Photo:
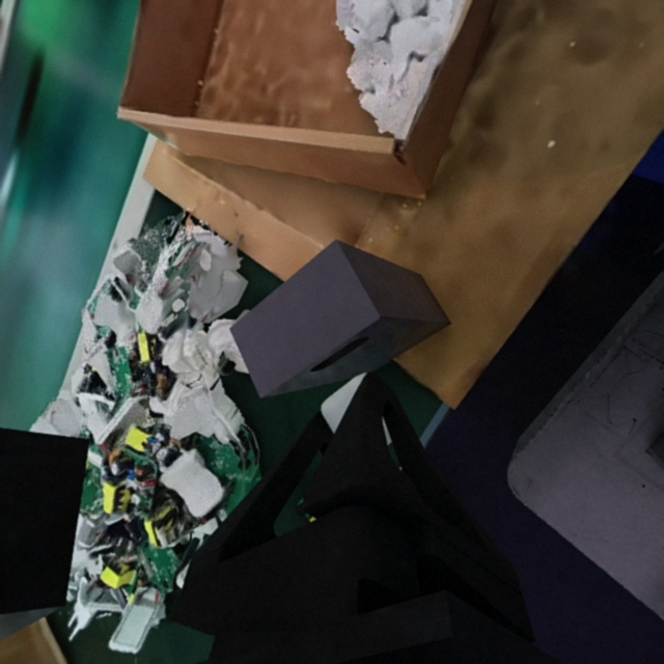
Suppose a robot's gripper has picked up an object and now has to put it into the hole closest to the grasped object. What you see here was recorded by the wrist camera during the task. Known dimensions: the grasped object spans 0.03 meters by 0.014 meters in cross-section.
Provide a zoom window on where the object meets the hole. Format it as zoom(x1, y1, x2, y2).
zoom(280, 300, 410, 430)
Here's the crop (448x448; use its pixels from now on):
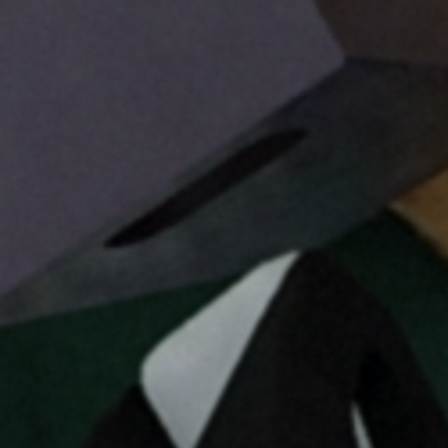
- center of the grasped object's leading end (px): (217, 301)
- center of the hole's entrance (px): (204, 190)
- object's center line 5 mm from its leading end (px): (238, 335)
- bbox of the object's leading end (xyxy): [137, 244, 300, 357]
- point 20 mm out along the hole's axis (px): (276, 328)

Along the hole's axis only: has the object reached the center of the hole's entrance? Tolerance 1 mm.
no
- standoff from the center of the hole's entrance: 13.7 mm

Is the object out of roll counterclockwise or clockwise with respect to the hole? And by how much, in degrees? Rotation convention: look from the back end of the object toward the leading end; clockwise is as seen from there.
8° counterclockwise

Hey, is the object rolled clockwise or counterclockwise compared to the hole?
counterclockwise

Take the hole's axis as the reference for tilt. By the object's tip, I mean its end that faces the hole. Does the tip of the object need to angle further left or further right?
Further right
